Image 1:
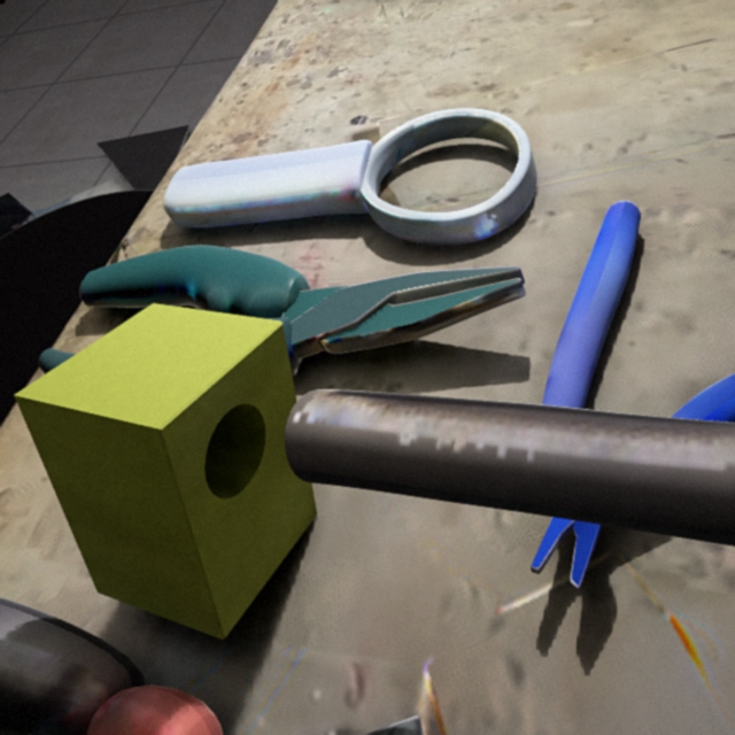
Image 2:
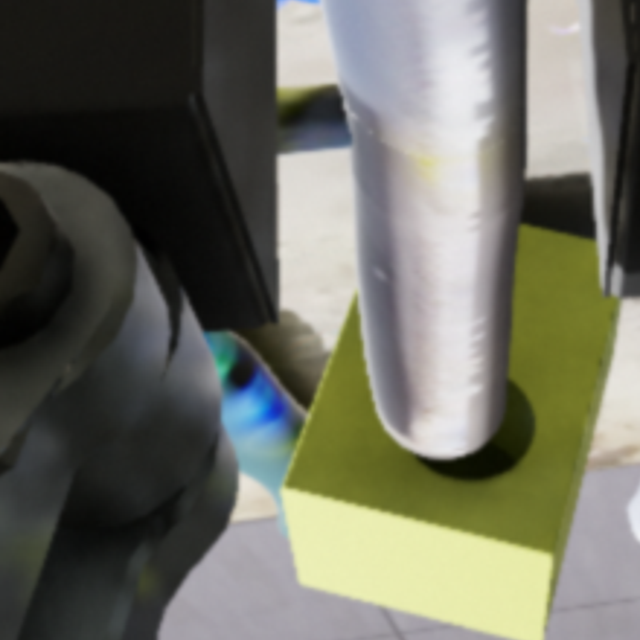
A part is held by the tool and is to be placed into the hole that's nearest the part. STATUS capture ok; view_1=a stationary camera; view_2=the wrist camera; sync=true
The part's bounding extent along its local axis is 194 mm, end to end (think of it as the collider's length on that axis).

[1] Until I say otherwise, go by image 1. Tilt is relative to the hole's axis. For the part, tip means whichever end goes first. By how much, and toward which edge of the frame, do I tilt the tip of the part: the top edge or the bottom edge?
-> 5° toward the top edge
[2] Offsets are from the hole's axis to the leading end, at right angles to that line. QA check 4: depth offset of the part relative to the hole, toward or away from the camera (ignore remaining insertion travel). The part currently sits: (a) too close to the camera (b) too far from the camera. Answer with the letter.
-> a
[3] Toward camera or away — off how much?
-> 2.6 mm toward the camera.
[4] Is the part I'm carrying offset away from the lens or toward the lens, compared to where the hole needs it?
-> It's offset toward the lens.
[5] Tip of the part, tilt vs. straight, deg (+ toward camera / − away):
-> -7°
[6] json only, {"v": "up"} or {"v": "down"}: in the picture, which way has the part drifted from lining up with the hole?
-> {"v": "up"}
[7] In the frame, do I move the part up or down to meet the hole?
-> down
